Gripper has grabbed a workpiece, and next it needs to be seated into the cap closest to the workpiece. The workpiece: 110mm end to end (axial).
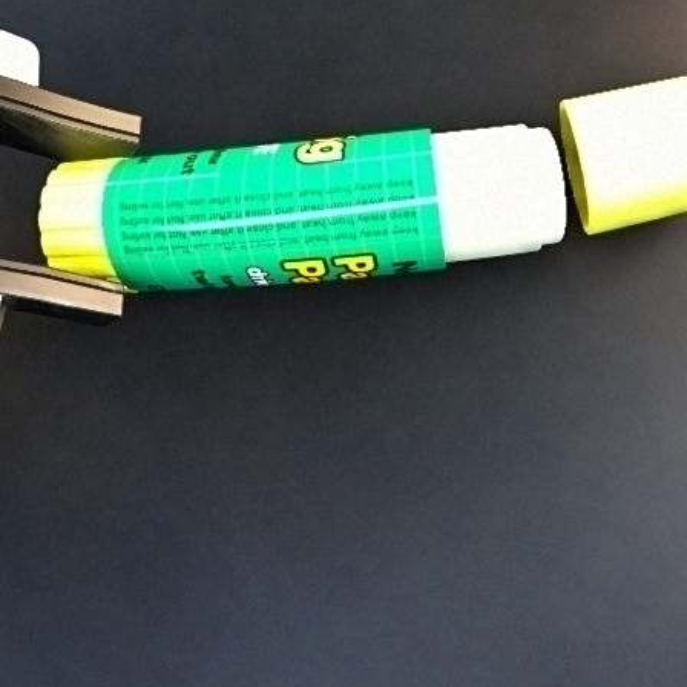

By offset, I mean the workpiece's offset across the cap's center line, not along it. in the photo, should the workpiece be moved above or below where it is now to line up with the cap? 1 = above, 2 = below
1
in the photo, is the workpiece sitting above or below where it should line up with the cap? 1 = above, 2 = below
2
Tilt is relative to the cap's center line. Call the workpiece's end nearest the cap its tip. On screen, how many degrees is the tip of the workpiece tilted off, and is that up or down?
4°, down
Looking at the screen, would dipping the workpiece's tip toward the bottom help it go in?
No
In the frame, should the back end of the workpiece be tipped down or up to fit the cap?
down
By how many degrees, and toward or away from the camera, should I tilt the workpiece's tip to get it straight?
7 degrees, toward the camera.
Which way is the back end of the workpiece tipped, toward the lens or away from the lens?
Toward the lens
